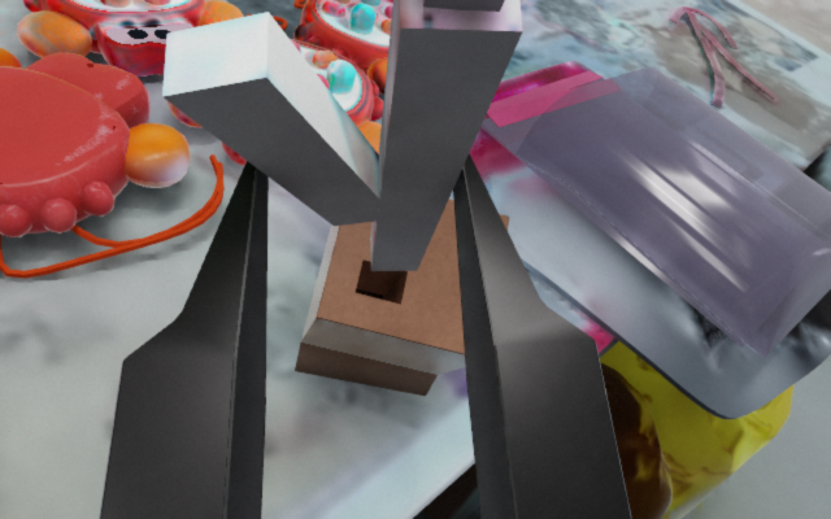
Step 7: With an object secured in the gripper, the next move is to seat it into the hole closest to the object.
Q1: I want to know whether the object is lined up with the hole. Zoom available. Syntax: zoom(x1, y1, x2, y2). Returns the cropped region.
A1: zoom(280, 130, 510, 360)
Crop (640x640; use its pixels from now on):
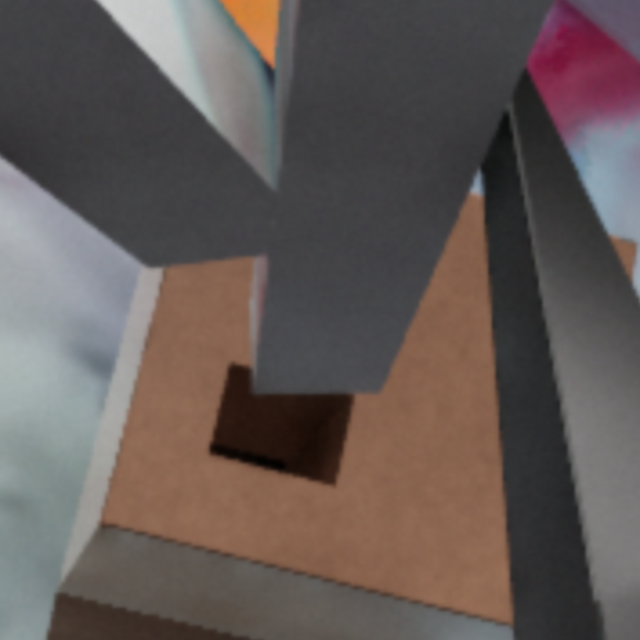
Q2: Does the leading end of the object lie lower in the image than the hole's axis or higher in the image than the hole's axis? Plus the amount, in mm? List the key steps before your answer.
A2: Leading end at (315, 349), hole at (282, 424)
Gap along the axis ≈ 32.0 mm
Pushed straight in, it lands at (244, 433)
Its miss has a component of 11.2 px down in the image
Scale that way ≈ 9.3 px/mm
Offset = 11.2 / 9.3 = 1.2 mm
=> lower, 1.2 mm
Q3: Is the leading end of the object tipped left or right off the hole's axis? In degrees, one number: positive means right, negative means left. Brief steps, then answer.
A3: Leading end at (315, 349)
50 mm back along its center line: (389, 122)
If it were straight, that would be at (514, 113)
The difference has a component of 123.1 px left
At about 16.61 px/mm, that's 123.1 / 16.61 = 7.4 mm
Its back end leans asin(7.4 / 50) = 9° that way, so its leading end points right
=> +9
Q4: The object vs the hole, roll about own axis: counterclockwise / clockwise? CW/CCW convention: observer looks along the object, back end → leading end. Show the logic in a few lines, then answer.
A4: Across its leading end, its midline runs from (251, 349) to (378, 348)
Matched to the hole, that would run from (252, 334) to (377, 363)
So it's rolled about 14° counterclockwise
=> counterclockwise
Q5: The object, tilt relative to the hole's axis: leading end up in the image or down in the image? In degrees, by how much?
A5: up, 1°
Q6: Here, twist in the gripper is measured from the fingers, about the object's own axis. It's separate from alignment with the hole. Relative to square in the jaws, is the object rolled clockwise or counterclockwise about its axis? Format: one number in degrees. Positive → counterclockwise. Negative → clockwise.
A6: -1
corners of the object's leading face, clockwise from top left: (250, 304), (376, 304), (380, 393), (252, 394)
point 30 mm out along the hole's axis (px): (355, 345)
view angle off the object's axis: 16°
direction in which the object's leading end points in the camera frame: [-0.12, 0.25, 0.96]
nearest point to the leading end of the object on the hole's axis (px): (361, 339)
